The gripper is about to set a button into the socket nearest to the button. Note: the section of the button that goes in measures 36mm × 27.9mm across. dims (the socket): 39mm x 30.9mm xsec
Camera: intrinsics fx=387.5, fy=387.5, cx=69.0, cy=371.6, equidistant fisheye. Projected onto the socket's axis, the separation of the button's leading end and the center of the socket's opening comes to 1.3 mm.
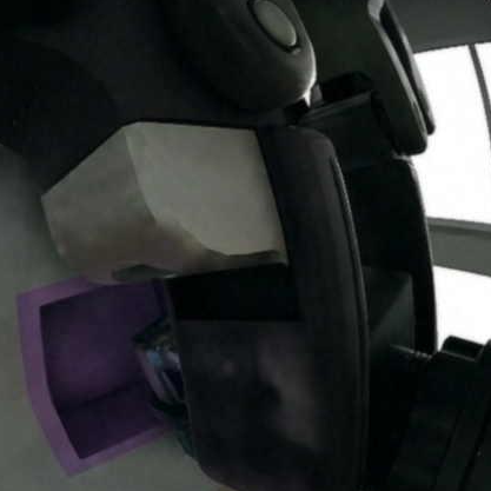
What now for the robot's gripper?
Roll the button 17° clockwise, as seen from its back end. Move the button 6 mm toward the bottom of the picture and 14 mm to the near side. Then guide it straight in.
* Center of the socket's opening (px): (144, 358)
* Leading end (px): (209, 353)
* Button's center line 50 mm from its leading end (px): (442, 445)
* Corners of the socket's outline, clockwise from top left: (26, 310), (209, 257), (224, 393), (69, 465)
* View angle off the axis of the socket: 35°
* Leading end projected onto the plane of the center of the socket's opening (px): (205, 352)
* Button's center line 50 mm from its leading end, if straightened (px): (441, 447)
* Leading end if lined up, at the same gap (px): (147, 359)
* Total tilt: 0°
